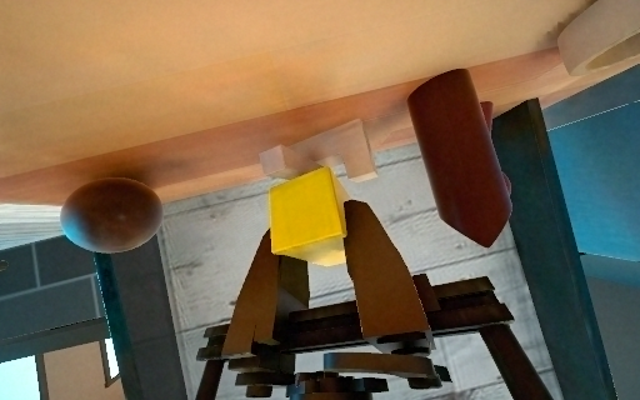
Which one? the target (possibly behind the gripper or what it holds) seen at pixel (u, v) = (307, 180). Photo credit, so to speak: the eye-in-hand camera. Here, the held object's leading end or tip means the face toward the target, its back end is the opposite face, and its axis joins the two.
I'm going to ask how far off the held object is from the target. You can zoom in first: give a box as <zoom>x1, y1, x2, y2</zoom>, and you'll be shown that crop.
<zoom>200, 130, 350, 280</zoom>
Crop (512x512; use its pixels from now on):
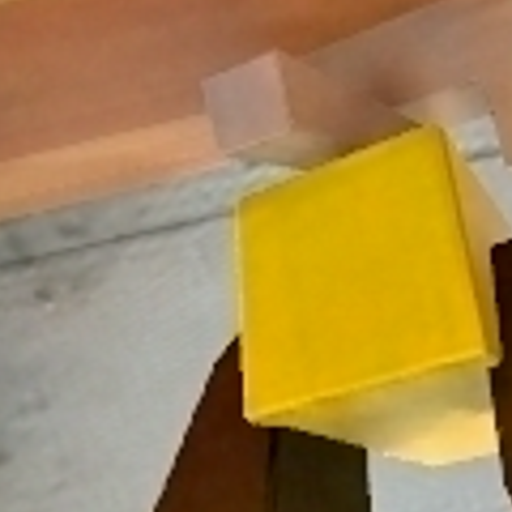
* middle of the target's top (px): (367, 172)
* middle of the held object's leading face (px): (419, 244)
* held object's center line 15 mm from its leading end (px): (434, 331)
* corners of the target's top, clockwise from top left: (215, 159), (297, 131), (452, 178), (404, 193)
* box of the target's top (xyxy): [215, 131, 452, 193]
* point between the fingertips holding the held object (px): (420, 327)
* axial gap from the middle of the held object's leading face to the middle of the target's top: 13.5 mm
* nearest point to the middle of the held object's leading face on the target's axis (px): (386, 252)
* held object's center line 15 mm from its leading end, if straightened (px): (441, 335)
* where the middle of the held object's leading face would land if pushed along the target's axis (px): (399, 164)
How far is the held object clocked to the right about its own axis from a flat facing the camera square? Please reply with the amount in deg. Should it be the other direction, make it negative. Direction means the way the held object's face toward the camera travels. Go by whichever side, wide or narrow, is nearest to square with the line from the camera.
-17.9
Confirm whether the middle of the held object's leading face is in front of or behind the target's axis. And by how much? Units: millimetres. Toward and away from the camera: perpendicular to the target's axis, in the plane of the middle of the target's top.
Can't tell exactly from this view: probably between 10.0 mm in front and 6.0 mm behind. A closer look or another angle would help.
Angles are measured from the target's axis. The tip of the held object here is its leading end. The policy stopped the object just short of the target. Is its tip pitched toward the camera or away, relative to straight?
Its tip is pitched away from the camera.
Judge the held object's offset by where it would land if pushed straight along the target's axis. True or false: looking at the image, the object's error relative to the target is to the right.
True
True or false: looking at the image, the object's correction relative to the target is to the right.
False
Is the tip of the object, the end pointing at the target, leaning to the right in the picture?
Yes
